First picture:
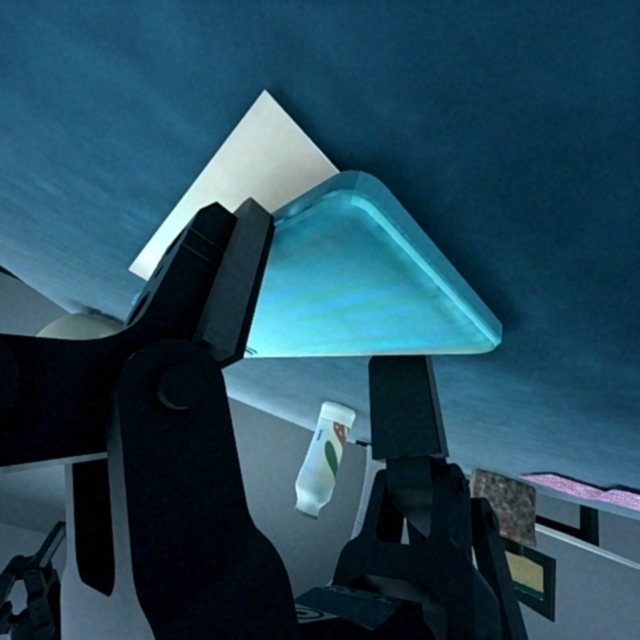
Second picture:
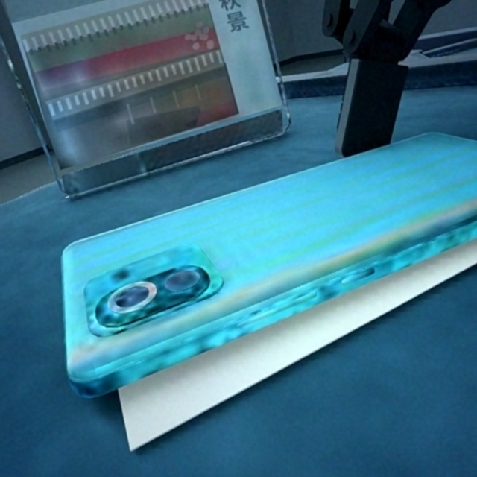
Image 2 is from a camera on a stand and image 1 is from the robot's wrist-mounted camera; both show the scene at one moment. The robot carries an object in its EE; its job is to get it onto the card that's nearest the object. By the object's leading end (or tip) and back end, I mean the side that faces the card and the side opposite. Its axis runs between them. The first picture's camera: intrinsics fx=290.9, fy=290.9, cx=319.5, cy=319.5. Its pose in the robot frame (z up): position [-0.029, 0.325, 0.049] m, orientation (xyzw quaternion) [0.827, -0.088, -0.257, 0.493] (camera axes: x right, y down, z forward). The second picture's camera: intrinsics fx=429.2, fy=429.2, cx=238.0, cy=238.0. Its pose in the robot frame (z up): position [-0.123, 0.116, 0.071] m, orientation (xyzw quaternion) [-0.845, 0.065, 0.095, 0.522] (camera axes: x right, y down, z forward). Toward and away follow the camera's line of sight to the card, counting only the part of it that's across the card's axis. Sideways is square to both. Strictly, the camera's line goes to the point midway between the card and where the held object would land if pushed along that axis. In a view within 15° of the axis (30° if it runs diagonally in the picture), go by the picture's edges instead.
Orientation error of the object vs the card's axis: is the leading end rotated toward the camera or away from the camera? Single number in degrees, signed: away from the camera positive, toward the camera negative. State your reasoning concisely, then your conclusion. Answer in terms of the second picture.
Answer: Leading end at [310, 228]
10 mm back along its center line: [307, 201]
If it were straight, that would be at [305, 201]
The difference has a component of 0.4 px toward the camera
At about 1.23 px/mm, that's 0.4 / 1.23 = 0.3 mm
Its back end leans asin(0.3 / 10) = 2° that way, so its leading end points away from the camera
So: 2
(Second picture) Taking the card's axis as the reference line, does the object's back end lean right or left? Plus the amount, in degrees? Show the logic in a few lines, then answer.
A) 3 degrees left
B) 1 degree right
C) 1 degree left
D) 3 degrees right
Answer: Leading end at [310, 228]
10 mm back along its center line: [307, 201]
If it were straight, that would be at [305, 201]
The difference has a component of 1.6 px right
At about 3.17 px/mm, that's 1.6 / 3.17 = 0.5 mm
Its back end leans asin(0.5 / 10) = 3° that way, so its leading end points left
So: D
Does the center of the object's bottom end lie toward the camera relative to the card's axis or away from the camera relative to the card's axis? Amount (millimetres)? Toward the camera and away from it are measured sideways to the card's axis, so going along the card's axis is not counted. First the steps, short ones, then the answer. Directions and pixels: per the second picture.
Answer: The second picture: leading end at [310, 228], card at [311, 239]
The first picture: leading end at [262, 307], card at [265, 298]
Let g be the gap along the axis, d the offset away from the second picture's camera, and s the offset to the right in the second picture
s ≈ 0.5 mm
In the second picture it looks 3.4 mm out along the axis: 0.88 g + 0.47 d = 3.4
In the first picture it looks 3.9 mm out along the axis: 0.93 g - 0.28 d - 0.25 s = 3.9
Solving: g = 4.2 mm, d = -0.6 mm
So: 0.6 mm toward
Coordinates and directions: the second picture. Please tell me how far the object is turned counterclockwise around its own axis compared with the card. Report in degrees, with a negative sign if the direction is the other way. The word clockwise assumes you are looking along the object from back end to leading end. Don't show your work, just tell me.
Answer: -2
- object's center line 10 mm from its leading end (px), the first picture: [253, 328]
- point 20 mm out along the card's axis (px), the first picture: [244, 340]
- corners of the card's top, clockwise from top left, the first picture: [247, 52], [495, 345], [268, 350], [127, 269]
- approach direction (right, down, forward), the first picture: [0.34, -0.86, 0.38]
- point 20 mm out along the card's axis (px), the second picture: [301, 184]
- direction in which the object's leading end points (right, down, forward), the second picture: [0.18, 0.86, 0.47]
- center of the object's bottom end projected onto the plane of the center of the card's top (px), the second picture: [312, 239]
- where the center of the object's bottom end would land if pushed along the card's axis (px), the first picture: [266, 298]
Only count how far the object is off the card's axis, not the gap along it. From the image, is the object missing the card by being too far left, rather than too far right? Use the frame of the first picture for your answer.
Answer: No
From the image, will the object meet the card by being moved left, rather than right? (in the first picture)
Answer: Yes
